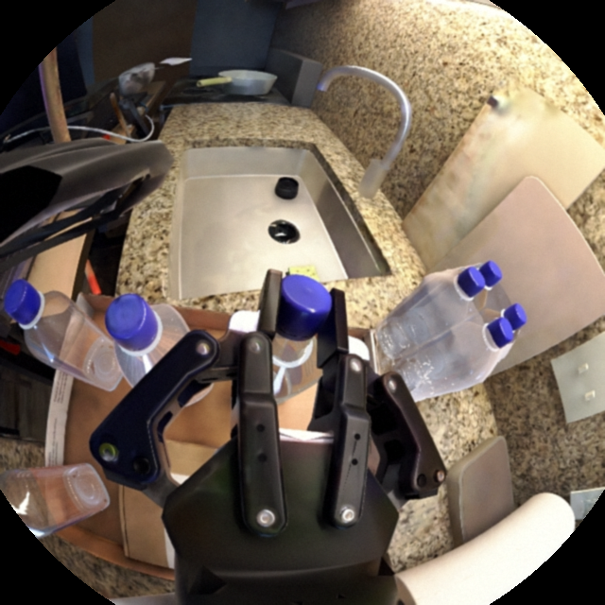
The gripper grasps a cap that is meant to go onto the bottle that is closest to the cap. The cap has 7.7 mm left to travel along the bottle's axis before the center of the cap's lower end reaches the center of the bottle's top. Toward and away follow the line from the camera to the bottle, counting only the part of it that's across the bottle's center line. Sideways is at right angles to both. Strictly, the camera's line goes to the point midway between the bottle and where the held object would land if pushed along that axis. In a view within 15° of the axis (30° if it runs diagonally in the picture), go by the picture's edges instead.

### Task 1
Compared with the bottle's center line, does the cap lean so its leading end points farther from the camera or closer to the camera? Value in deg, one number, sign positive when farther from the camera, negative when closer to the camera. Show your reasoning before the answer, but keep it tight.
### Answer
If it were straight, the cap would be seen about 28° from end-on
It's seen about 47° from end-on
Its tail end leans 47 - 28 = 19° farther from the camera, so its leading end points closer to the camera
Final answer: -19

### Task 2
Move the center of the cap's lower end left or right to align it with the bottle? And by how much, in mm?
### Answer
Right, 3.4 mm

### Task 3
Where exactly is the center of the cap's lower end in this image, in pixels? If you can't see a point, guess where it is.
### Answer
[292, 320]

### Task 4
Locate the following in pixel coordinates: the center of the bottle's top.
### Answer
[293, 331]

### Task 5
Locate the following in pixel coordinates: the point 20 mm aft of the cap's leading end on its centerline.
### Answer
[305, 293]

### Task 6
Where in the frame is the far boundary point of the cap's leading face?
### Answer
[300, 305]

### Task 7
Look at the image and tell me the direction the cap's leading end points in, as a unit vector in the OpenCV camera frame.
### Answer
[-0.37, 0.70, 0.61]

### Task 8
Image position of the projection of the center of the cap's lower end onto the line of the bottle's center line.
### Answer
[296, 325]
